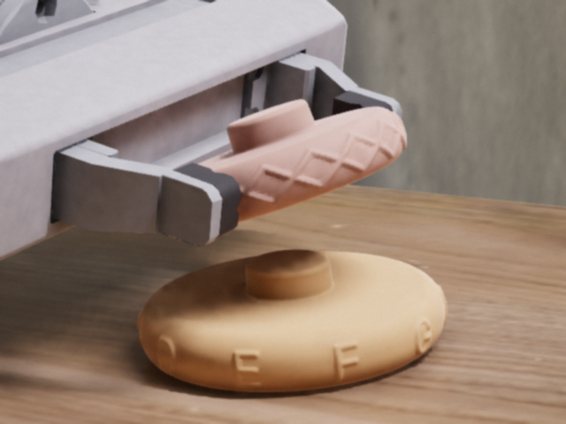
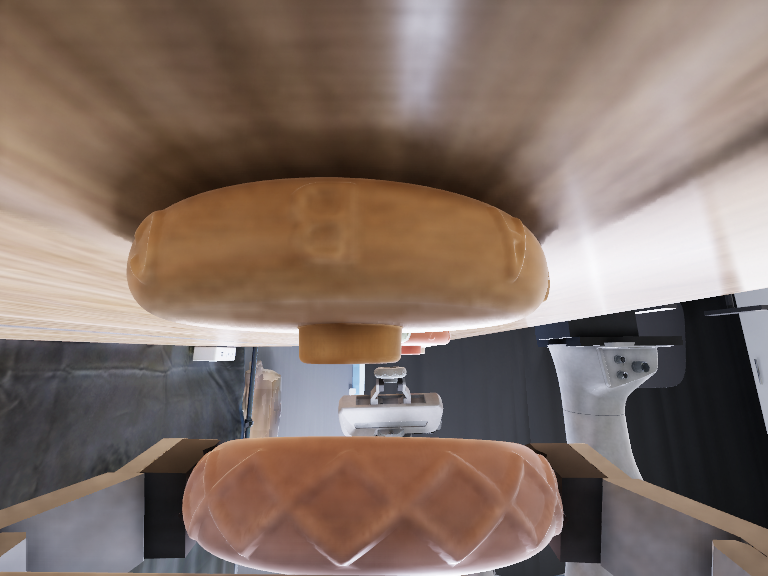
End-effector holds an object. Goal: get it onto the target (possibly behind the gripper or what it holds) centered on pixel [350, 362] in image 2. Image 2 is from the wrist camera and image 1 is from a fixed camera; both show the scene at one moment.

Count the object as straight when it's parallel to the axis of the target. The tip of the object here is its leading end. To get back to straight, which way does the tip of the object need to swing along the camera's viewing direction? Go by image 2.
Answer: Toward the camera

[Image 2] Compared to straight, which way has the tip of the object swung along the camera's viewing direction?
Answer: Away from the camera

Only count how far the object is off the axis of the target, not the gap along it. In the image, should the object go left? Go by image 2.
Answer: Yes

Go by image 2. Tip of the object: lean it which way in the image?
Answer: Left

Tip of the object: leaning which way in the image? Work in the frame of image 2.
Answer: Right
